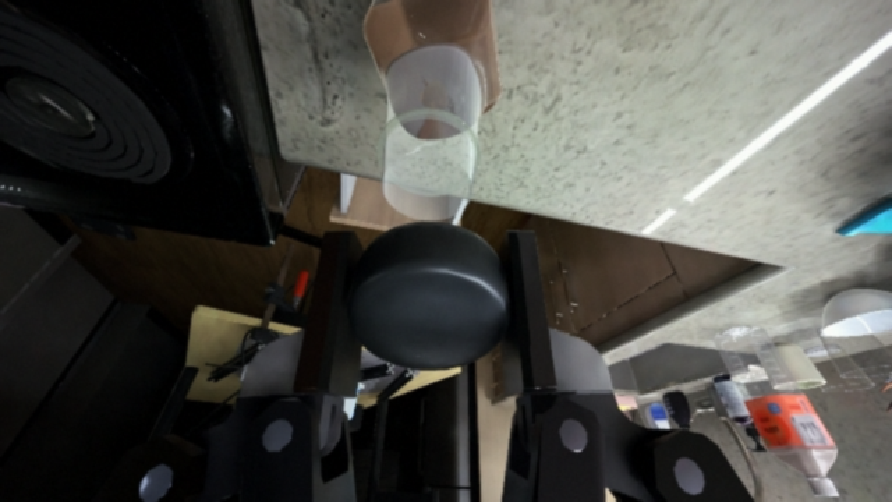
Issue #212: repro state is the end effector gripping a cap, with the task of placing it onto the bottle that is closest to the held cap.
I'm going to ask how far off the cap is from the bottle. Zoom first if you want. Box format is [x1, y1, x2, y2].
[320, 120, 590, 390]
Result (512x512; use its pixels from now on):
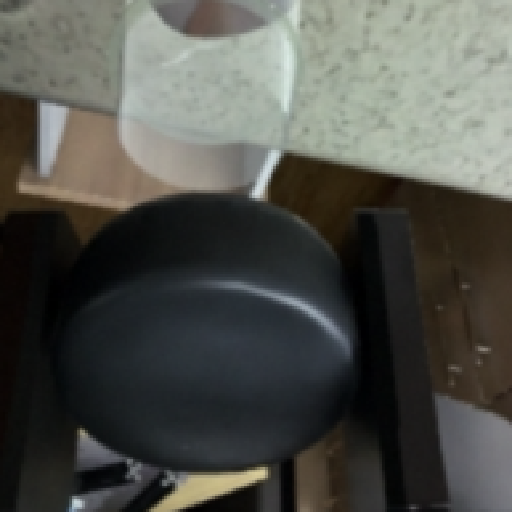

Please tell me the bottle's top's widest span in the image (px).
175 px

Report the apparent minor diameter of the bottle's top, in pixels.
126 px

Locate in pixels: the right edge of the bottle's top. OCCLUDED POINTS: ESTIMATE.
[289, 143]

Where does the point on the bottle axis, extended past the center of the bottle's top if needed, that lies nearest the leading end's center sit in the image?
[189, 304]

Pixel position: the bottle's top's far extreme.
[199, 193]

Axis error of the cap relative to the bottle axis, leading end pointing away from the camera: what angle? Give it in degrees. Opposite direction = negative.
17

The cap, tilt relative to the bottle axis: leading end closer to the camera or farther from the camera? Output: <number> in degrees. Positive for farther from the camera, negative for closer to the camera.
17

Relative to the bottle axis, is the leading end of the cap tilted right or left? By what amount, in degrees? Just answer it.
0°

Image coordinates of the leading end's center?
[209, 305]

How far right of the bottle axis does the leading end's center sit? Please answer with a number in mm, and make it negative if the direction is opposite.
2.9

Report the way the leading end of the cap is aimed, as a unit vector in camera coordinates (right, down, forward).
[-0.01, -0.60, 0.80]

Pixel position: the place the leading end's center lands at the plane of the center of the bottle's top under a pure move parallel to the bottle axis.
[219, 137]

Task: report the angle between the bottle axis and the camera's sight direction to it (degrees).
43°

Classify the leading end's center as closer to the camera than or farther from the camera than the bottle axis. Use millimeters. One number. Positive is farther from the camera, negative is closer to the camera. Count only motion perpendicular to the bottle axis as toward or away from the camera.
0.1

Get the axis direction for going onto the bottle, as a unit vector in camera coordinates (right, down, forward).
[0.02, -0.81, 0.59]

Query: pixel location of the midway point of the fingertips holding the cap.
[209, 235]

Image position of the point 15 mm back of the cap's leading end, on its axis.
[206, 386]
